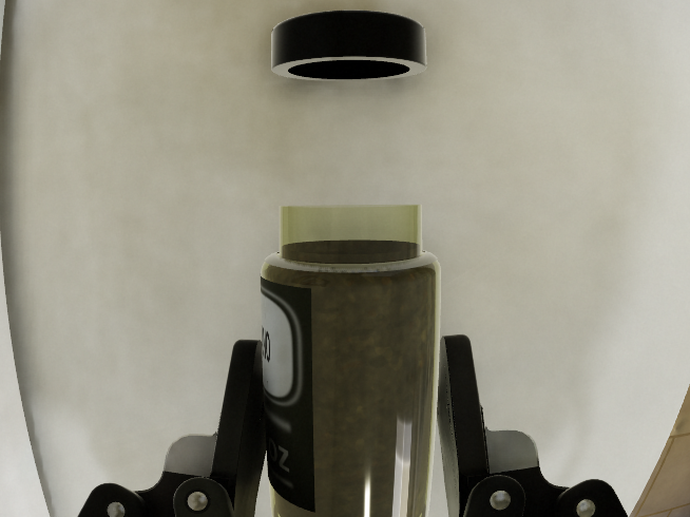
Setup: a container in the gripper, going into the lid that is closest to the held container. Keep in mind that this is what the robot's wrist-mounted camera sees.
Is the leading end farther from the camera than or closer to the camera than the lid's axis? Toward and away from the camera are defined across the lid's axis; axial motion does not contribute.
closer

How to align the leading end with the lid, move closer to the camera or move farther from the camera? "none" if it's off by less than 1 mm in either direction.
farther

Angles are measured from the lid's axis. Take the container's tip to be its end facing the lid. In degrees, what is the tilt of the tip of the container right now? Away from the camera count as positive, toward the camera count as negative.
+7°
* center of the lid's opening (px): [348, 70]
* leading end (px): [350, 205]
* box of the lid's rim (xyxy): [288, 59, 410, 79]
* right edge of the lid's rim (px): [410, 70]
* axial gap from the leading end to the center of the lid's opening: 36.0 mm
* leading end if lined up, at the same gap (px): [350, 196]
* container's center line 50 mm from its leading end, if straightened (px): [350, 386]
